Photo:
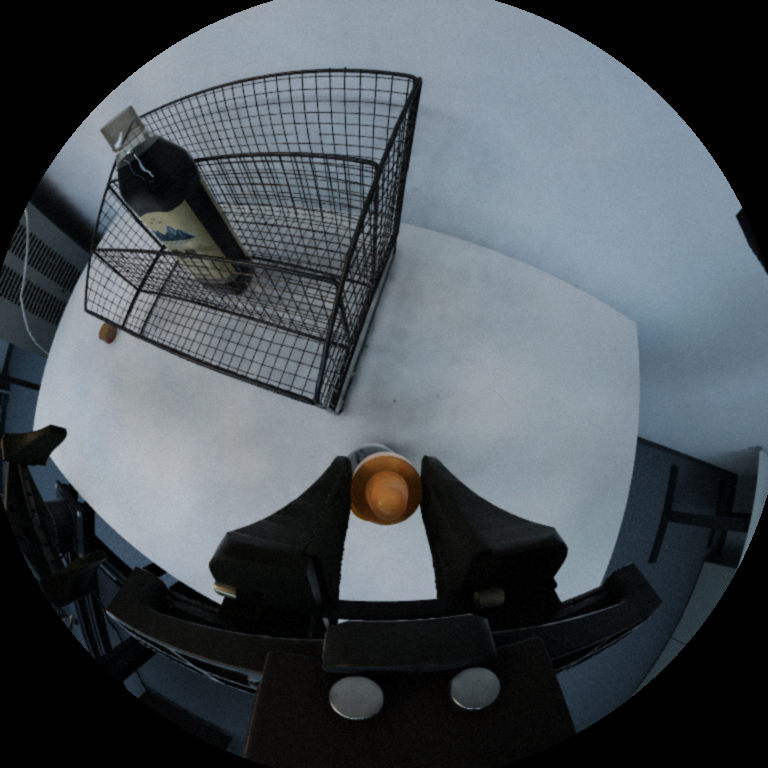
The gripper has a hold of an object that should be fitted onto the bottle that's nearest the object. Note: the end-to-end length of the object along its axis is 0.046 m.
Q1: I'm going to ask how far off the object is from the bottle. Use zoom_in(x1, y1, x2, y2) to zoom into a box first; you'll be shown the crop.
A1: zoom_in(310, 410, 450, 550)
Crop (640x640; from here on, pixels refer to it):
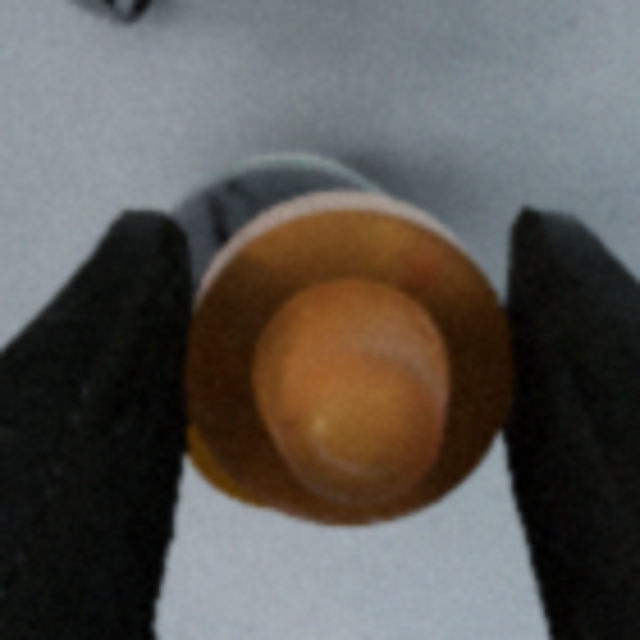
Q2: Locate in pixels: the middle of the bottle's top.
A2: (281, 409)
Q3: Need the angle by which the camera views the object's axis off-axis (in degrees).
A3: 9°
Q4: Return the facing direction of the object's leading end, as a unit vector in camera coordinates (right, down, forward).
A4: [-0.02, 0.21, 0.98]
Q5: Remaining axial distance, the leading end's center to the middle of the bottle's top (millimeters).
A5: Unclear from nearly end-on: probably 2 to 18 mm. A side view would help.
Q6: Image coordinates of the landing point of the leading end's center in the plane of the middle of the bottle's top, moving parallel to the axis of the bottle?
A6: (338, 318)
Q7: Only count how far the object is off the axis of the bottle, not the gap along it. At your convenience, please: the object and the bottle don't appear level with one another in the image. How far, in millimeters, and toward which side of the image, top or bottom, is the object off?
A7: Toward the top, 11.0 mm
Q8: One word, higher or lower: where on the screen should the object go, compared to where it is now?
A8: lower
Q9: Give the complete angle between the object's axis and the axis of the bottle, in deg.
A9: 1°
